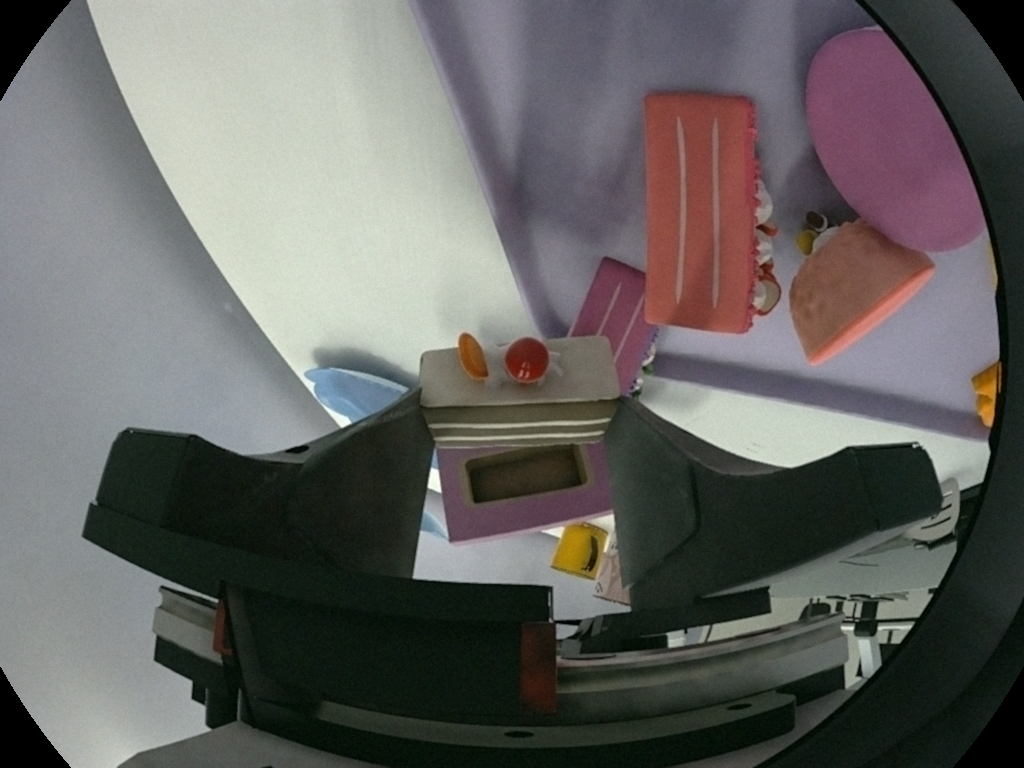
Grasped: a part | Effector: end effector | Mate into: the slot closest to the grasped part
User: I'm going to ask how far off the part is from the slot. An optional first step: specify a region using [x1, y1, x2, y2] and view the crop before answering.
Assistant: [390, 280, 670, 560]
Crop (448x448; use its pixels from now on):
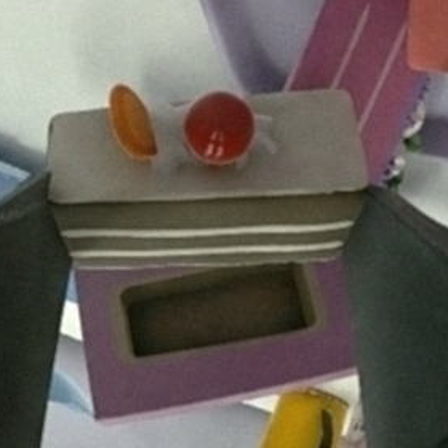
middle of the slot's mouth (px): [217, 307]
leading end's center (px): [202, 220]
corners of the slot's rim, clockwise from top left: [117, 285], [298, 250], [318, 325], [130, 363]
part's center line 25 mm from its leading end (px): [204, 169]
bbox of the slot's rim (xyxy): [117, 250, 318, 363]
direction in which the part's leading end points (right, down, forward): [-0.01, 0.51, 0.86]
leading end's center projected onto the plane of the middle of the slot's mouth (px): [204, 302]
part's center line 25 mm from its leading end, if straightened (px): [201, 175]
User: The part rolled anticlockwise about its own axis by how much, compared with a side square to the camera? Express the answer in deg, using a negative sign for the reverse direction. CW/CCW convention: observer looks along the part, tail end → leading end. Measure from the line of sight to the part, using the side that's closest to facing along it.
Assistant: 6
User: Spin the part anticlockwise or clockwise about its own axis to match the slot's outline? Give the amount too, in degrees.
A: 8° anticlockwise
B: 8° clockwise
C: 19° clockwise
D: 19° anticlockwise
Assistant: A
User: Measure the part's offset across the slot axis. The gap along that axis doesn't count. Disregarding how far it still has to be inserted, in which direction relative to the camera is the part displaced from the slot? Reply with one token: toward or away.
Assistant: away
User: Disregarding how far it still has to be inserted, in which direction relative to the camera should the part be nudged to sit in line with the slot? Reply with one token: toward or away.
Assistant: toward
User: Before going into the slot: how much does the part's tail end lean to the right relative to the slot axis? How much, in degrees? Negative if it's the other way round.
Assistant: 1
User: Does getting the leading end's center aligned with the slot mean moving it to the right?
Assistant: yes
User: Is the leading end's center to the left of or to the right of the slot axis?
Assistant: left
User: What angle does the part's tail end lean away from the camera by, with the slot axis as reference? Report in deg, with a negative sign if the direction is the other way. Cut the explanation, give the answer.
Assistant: 3
